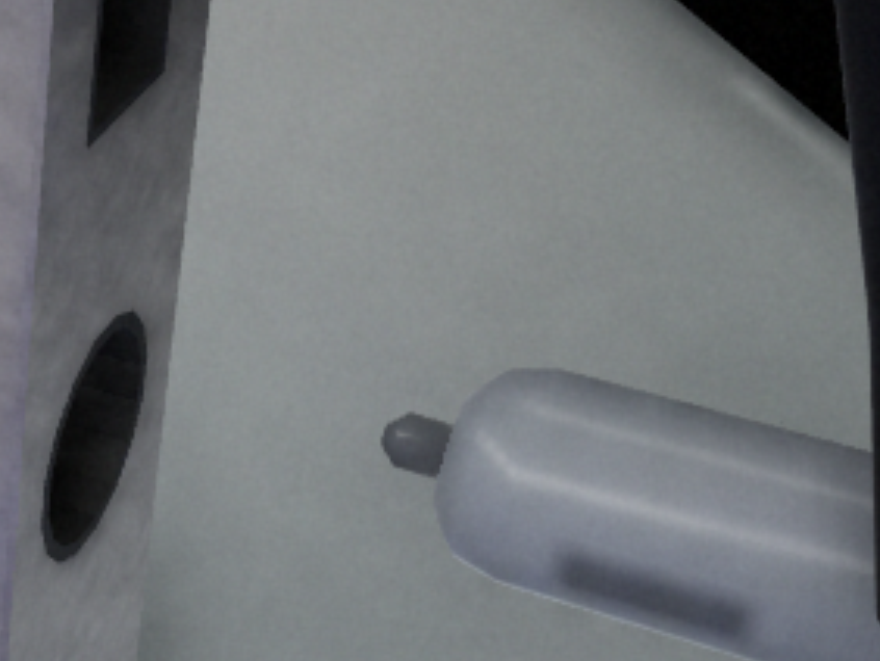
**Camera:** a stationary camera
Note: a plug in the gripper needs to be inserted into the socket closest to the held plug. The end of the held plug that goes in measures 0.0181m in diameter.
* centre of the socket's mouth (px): (96, 437)
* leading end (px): (385, 434)
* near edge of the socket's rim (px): (62, 429)
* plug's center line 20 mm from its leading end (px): (618, 502)
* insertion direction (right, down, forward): [-0.91, -0.29, 0.28]
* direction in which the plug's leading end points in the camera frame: [-0.92, -0.29, 0.28]
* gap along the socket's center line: 22.2 mm
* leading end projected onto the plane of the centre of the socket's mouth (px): (141, 362)
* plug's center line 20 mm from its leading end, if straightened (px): (618, 503)
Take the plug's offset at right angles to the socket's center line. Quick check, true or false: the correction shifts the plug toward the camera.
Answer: True
